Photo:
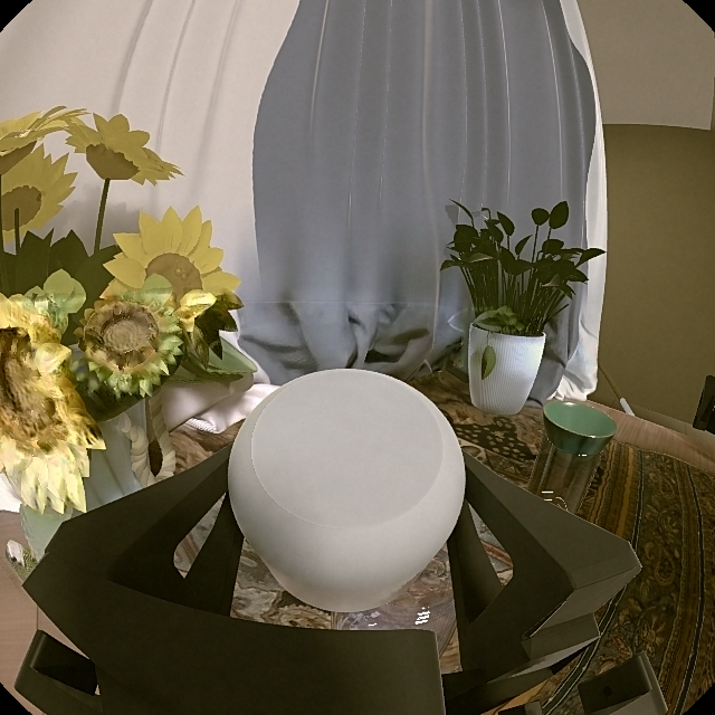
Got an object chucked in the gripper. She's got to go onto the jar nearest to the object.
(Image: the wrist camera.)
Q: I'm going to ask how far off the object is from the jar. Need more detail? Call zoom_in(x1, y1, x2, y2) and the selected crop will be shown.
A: zoom_in(170, 310, 570, 710)
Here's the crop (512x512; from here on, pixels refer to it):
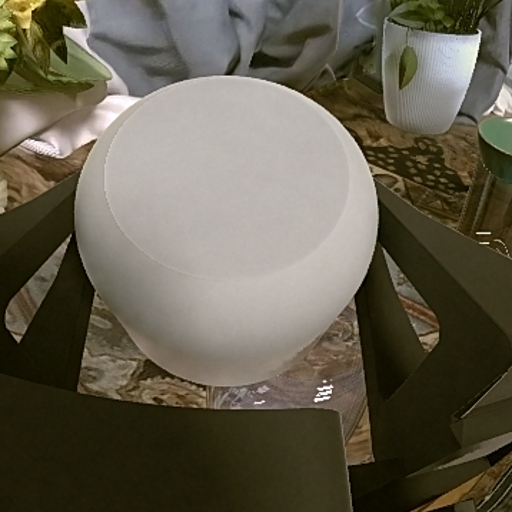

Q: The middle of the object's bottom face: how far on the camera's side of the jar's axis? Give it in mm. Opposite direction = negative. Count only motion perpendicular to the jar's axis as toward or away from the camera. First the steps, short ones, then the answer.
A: Lower end at (225, 279), jar at (304, 318)
Gap along the axis ≈ 23.7 mm
Pushed straight on, it lands at (224, 324)
Its miss has a component of 14.0 px toward the camera
Scale that way ≈ 2.06 px/mm
Offset = 14.0 / 2.06 = 6.8 mm
So: +6.8

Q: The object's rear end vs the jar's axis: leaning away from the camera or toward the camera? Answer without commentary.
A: toward

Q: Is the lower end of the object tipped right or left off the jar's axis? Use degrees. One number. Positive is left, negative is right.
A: +3

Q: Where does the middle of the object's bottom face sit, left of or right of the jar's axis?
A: left
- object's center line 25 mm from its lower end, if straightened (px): (227, 220)
